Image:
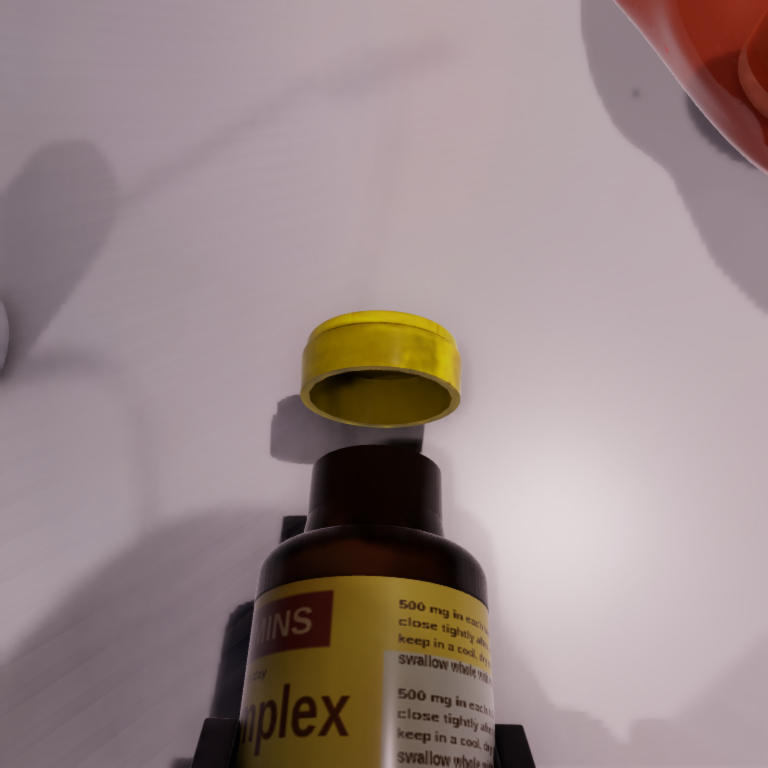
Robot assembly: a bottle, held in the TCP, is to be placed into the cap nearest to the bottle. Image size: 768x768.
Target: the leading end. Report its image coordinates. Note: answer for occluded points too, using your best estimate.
(376, 476)
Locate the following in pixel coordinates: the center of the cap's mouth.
(380, 399)
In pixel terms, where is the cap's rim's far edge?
(379, 424)
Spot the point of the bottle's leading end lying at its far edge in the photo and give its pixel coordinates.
(375, 504)
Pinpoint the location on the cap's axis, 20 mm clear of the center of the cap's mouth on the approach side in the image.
(377, 478)
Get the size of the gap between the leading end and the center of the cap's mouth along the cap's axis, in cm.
1.90
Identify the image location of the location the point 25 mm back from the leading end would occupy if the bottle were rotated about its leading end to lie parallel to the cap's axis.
(372, 584)
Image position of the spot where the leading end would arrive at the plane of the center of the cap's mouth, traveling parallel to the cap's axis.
(379, 403)
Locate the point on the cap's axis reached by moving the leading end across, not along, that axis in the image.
(377, 473)
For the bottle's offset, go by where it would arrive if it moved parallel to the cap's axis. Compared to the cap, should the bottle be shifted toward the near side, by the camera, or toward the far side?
Toward the near side, 2.5 mm.
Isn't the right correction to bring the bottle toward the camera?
Yes
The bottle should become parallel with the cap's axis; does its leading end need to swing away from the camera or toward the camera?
Toward
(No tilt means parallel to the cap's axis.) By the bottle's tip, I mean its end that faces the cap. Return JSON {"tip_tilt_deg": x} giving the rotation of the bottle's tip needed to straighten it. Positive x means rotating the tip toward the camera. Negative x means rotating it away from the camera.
{"tip_tilt_deg": 11.0}
